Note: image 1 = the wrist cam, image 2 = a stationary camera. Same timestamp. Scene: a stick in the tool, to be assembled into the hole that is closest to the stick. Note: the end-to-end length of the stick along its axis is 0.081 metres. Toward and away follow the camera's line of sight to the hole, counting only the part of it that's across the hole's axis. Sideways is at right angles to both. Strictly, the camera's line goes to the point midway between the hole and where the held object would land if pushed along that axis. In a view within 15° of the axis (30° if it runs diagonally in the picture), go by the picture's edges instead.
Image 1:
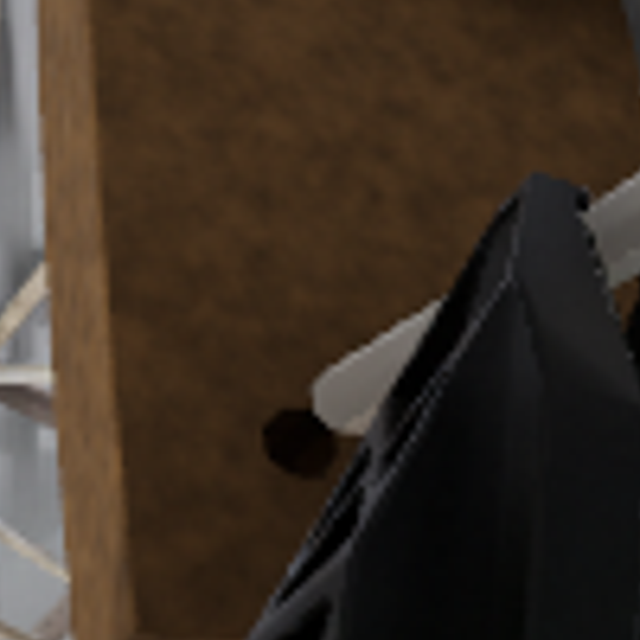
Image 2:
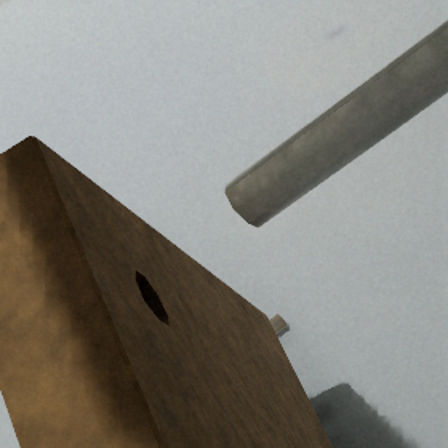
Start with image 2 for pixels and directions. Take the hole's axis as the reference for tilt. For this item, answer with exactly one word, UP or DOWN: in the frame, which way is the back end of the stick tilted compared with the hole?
UP

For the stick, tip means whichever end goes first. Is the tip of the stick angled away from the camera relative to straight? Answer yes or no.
yes

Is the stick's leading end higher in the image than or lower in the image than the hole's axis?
higher

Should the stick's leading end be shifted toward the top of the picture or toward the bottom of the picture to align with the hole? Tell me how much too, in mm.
down, 5 mm

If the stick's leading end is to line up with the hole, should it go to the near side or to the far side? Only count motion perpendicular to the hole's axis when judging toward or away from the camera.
far side
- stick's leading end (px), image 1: x=345, y=399
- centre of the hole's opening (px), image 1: x=301, y=442
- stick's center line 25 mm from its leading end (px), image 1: x=471, y=326
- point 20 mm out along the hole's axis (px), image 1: x=387, y=357
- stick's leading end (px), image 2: x=241, y=206
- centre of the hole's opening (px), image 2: x=151, y=298
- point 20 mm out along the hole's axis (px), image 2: x=278, y=227
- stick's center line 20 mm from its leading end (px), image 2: x=363, y=116
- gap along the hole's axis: 17 mm
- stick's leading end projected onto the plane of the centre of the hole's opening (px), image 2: x=131, y=268
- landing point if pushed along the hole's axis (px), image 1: x=271, y=471

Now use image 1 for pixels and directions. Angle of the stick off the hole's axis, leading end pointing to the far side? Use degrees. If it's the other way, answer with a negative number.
8.3

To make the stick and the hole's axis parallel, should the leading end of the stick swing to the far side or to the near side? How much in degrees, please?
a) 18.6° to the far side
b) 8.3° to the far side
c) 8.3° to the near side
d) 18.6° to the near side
c
